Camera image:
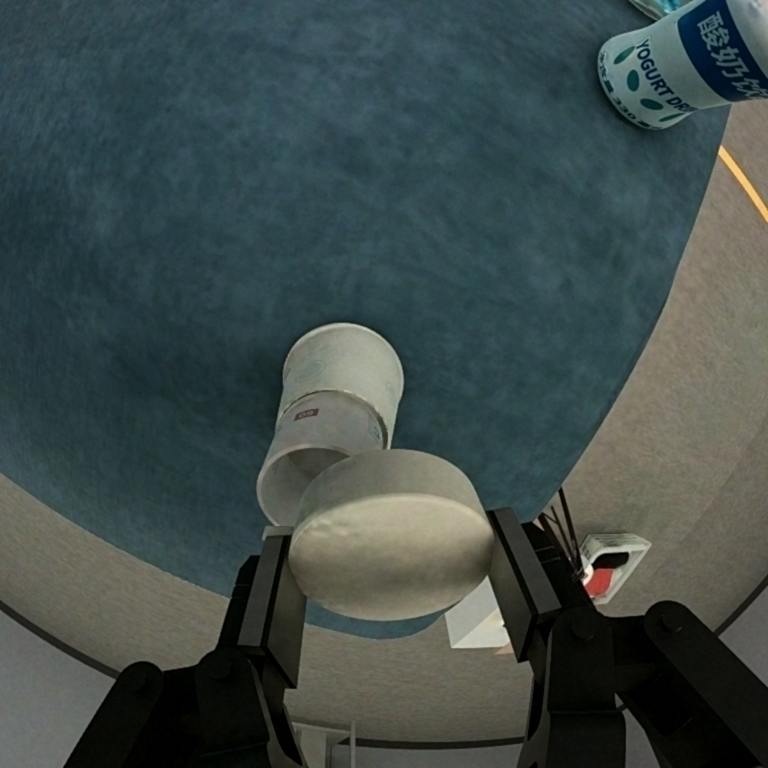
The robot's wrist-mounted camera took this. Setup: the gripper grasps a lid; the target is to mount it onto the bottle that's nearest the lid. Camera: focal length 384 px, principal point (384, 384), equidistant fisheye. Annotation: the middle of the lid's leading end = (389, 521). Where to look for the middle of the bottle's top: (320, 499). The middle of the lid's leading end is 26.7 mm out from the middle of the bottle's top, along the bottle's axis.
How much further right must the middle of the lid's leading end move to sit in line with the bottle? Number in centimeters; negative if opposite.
-2.29
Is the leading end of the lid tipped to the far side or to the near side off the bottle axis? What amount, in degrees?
near side, 4°
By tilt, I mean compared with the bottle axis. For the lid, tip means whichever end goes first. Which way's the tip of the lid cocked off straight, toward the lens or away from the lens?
Toward
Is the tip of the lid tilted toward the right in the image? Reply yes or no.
no
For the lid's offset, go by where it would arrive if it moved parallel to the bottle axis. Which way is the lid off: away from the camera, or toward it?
toward
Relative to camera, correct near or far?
Far
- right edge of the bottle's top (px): (385, 503)
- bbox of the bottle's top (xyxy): [256, 443, 385, 544]
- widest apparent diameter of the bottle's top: 130 px
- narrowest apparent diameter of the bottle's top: 100 px
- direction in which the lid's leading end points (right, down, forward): [-0.06, -0.43, 0.90]
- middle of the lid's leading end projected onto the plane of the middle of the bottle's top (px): (385, 470)
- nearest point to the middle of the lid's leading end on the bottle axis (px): (311, 550)
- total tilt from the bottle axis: 4°
